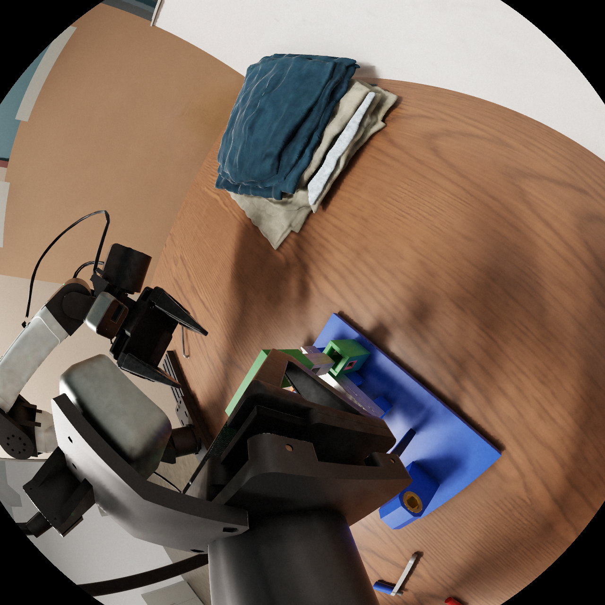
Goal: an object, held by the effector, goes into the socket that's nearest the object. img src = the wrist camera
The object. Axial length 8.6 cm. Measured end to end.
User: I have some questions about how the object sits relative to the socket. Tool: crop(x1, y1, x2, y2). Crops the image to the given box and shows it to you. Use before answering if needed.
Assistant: crop(300, 310, 400, 410)
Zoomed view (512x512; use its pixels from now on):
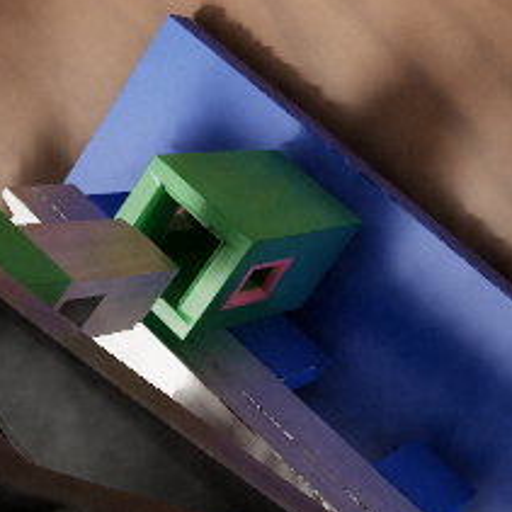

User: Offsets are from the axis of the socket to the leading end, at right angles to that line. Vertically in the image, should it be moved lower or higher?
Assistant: Higher

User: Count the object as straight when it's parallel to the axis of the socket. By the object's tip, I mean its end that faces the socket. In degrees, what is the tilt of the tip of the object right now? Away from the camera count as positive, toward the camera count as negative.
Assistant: +5°

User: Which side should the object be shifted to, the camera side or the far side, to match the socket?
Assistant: The far side, 1.7 mm.

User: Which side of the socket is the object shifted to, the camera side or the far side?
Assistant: The camera side, 1.7 mm.

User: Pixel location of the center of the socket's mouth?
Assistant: (169, 247)

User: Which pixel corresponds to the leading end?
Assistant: (142, 271)

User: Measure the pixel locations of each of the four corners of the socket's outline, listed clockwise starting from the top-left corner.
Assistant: (162, 185), (223, 241), (176, 309), (117, 252)

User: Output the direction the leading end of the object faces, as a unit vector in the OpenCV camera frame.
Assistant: [0.55, 0.14, 0.82]

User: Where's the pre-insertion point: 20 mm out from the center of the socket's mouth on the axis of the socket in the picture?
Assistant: (108, 256)

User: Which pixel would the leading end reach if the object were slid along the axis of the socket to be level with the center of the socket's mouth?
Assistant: (180, 265)

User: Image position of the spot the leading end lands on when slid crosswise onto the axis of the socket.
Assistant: (131, 253)
